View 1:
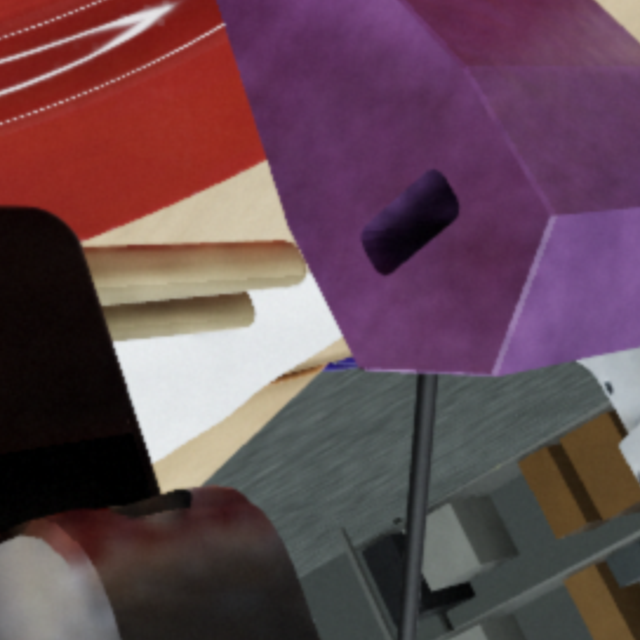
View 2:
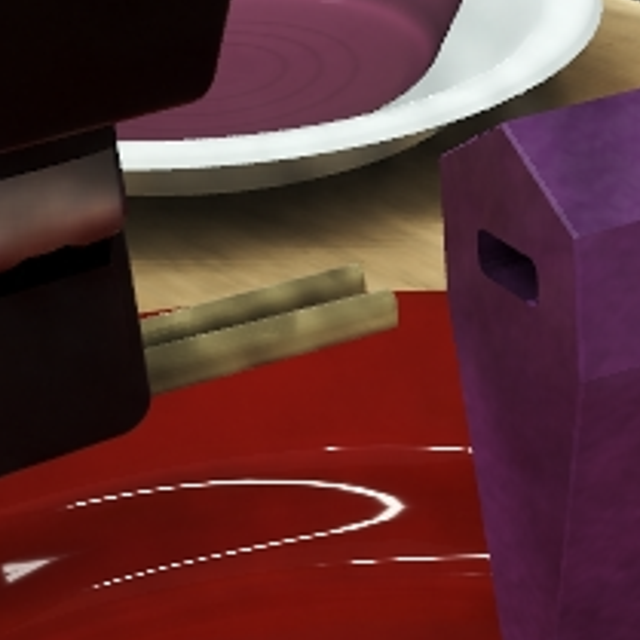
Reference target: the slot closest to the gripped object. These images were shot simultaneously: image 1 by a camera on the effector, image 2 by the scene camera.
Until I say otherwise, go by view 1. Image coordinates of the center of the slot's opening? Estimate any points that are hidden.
[408, 223]

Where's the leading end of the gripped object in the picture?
[266, 285]

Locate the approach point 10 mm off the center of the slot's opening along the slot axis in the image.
[341, 229]

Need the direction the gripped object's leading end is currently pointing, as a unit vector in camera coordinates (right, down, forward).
[0.75, 0.06, 0.65]

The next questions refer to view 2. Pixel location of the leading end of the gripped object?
[376, 295]

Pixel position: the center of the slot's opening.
[507, 267]

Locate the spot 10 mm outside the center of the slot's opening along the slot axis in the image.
[429, 288]

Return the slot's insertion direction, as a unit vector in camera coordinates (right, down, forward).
[0.85, -0.24, 0.47]

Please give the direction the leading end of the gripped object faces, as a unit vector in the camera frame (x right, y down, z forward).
[0.87, -0.24, 0.43]

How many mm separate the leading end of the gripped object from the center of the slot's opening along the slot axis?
18.7 mm

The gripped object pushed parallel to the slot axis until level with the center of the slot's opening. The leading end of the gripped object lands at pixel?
[524, 254]

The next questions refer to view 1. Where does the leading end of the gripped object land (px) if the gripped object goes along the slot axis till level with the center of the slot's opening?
[397, 269]

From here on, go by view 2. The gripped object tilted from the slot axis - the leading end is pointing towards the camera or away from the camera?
Towards

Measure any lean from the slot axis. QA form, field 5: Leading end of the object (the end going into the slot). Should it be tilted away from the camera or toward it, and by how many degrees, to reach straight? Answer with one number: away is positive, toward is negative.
3°

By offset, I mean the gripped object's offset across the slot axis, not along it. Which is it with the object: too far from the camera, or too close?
Too close to the camera, 4.9 mm.

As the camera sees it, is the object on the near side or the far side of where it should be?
the near side

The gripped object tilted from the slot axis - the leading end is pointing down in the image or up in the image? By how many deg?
0°

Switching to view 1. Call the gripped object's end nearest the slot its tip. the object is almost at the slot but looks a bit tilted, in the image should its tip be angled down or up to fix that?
its tip should be angled up.

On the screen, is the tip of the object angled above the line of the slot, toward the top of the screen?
No

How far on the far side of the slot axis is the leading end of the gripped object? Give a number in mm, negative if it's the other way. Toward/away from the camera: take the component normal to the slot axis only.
2.3

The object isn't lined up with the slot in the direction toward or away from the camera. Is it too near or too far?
Too far

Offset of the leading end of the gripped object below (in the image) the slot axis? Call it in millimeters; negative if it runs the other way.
4.4

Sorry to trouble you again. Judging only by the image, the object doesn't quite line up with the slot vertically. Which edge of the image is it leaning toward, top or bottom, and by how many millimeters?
Bottom, 4.4 mm
